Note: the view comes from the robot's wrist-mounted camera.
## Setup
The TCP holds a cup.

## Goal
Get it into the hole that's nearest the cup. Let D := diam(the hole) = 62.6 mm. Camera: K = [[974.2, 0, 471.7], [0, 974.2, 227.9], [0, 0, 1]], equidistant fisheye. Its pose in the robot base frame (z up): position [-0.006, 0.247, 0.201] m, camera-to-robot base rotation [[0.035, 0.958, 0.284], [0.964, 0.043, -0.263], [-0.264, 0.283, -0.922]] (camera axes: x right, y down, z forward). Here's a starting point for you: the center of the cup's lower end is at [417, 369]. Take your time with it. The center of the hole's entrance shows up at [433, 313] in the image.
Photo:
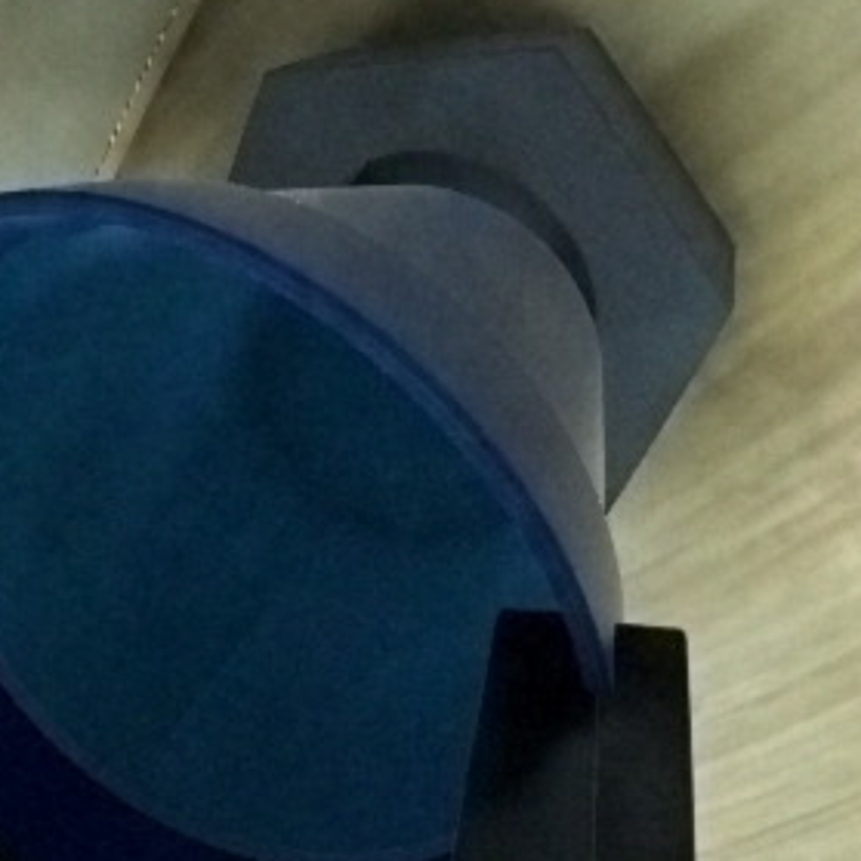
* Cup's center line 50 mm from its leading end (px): [281, 514]
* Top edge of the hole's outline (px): [431, 151]
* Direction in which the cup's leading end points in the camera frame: [0.23, -0.17, 0.96]
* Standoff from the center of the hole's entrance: 38.5 mm
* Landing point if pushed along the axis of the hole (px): [483, 282]
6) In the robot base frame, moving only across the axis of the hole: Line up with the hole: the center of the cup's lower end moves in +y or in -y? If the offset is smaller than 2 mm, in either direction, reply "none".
-y
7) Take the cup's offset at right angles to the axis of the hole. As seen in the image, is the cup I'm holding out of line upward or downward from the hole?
upward
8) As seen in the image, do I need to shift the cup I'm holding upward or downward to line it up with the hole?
downward
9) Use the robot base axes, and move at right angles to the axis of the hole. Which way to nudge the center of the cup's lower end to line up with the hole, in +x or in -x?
+x
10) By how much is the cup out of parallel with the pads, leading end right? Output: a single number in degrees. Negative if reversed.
6
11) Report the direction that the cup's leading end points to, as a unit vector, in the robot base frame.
[0.12, -0.04, -0.99]
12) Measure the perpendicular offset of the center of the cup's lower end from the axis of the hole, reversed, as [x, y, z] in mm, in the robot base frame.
[6.8, -10.0, 0.0]
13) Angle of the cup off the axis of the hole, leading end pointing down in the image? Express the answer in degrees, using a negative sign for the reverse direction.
7
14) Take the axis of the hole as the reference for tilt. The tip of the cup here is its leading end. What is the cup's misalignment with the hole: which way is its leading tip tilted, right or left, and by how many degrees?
Left, 2 degrees
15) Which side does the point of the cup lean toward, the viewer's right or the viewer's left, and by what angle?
The viewer's left, 2°
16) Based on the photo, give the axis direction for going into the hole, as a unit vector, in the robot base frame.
[0.00, 0.00, -1.00]
